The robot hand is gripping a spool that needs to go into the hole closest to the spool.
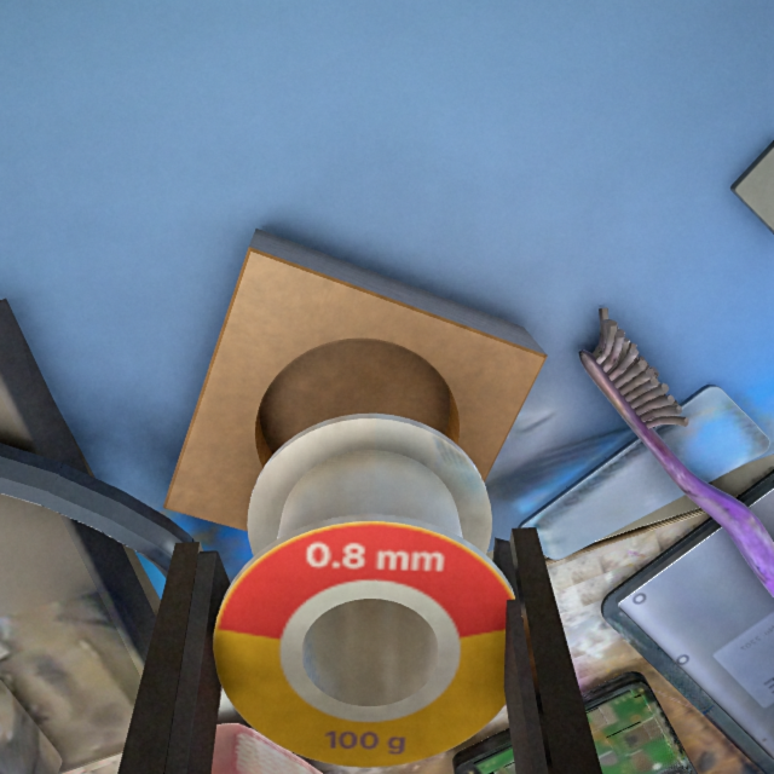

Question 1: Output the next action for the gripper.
Tilt the spool's rear end 4° right, pivoting on its leading end. Move the spool 0.35 cm towards the camera. Then slide it straight in.
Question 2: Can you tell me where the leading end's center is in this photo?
x=370, y=522
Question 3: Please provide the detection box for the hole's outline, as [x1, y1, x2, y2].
[255, 338, 459, 521]
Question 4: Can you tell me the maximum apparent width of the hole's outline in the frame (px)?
205 px
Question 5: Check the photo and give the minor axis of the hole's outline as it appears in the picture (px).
183 px
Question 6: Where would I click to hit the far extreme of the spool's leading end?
x=381, y=618
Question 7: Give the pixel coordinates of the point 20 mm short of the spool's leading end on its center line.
x=370, y=583
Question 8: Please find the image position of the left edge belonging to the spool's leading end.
x=250, y=533
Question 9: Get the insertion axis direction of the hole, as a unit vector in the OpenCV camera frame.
[-0.09, -0.38, 0.92]
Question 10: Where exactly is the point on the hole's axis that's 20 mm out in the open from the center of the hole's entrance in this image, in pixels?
x=363, y=474
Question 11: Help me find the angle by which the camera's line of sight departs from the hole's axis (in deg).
26°
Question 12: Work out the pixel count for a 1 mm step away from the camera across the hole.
3.6
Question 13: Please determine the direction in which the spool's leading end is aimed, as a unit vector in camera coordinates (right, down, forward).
[-0.02, -0.38, 0.92]
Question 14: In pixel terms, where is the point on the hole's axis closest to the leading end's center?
x=367, y=508
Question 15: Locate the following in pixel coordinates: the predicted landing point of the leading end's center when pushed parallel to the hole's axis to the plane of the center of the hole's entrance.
x=360, y=447
